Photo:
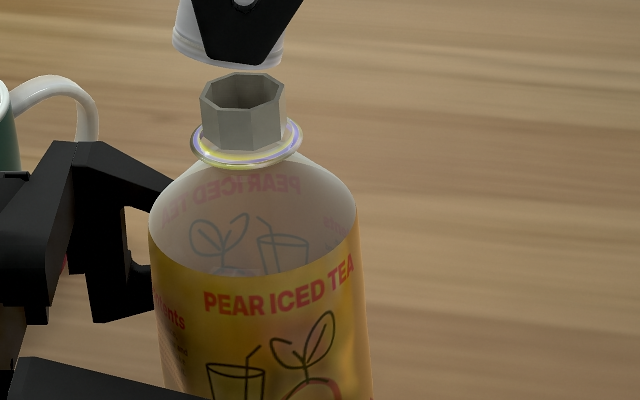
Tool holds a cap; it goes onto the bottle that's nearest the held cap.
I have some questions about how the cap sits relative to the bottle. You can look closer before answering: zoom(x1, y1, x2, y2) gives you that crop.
zoom(140, 0, 350, 210)
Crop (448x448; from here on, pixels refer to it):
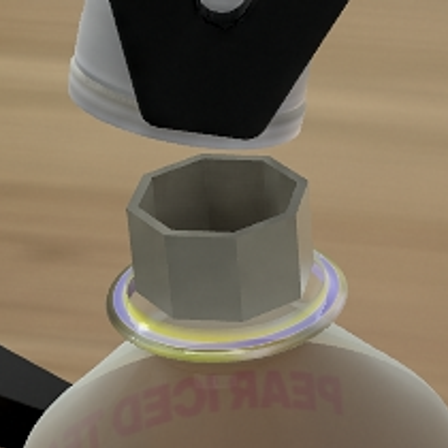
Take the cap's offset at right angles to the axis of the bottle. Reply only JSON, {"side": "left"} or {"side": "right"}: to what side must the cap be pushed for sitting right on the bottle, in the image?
{"side": "right"}
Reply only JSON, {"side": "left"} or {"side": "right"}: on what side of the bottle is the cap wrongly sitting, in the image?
{"side": "left"}
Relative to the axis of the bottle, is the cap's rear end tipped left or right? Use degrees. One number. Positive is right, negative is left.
+14
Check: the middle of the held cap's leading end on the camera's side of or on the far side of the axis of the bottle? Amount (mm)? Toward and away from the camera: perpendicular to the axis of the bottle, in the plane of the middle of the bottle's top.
0.3 mm to the camera's side
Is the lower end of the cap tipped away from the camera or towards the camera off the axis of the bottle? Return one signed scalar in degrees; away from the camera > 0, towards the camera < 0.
-8
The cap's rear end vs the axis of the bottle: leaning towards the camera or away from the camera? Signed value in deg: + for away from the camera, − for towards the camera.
+8
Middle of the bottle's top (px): [218, 194]
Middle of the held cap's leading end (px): [185, 106]
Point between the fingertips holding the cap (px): [200, 93]
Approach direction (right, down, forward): [0.04, 0.83, 0.55]
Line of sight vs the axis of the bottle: 62°
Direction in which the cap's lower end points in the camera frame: [-0.19, 0.89, 0.41]
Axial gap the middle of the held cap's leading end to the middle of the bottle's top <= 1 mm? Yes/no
No
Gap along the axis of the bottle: 13.1 mm
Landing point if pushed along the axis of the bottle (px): [193, 197]
